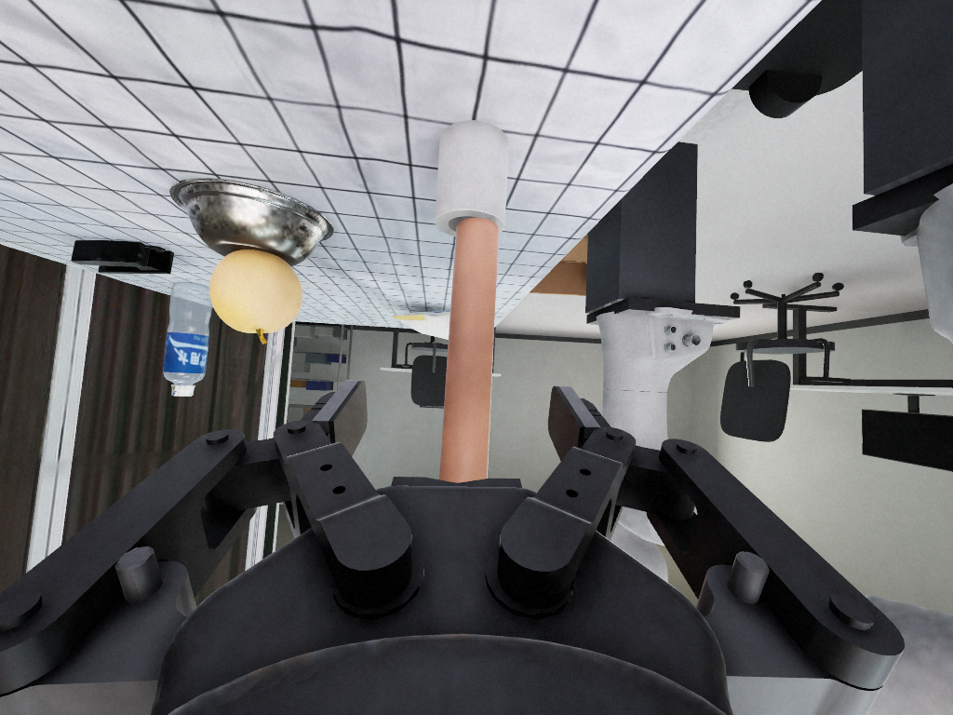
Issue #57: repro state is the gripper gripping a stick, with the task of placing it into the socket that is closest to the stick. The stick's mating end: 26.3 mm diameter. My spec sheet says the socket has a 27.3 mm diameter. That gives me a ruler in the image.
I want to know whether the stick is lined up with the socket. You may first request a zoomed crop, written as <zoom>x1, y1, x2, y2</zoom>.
<zoom>350, 170, 590, 410</zoom>
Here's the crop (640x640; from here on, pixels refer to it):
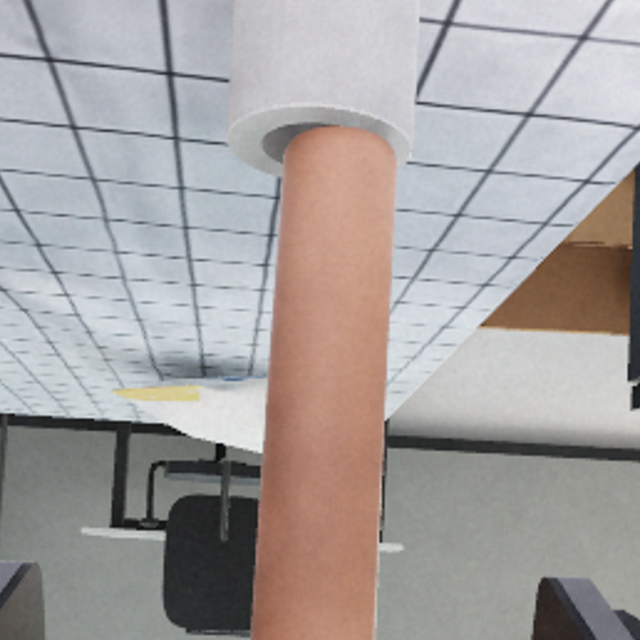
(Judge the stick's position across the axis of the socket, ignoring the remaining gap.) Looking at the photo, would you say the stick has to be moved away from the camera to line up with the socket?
Yes
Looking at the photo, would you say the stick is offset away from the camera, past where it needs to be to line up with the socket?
No
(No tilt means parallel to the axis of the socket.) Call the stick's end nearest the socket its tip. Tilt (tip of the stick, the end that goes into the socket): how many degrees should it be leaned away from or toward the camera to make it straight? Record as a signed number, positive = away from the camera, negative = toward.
-6°
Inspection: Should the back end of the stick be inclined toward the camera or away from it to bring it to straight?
The back end should be inclined 6° away from the camera.
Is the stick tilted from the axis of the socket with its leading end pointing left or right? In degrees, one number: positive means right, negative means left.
0
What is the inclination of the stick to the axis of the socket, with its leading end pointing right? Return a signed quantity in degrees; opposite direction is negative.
0
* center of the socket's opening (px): (319, 148)
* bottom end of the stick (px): (341, 153)
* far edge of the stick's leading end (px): (338, 180)
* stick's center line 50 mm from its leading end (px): (330, 364)
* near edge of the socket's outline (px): (320, 122)
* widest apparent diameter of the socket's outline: 117 px
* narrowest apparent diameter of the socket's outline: 48 px
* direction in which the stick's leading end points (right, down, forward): [0.05, -0.98, 0.17]
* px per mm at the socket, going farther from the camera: 1.8
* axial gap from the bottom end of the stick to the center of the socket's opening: 3 mm
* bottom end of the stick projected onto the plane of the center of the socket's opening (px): (341, 141)
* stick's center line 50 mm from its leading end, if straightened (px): (329, 370)
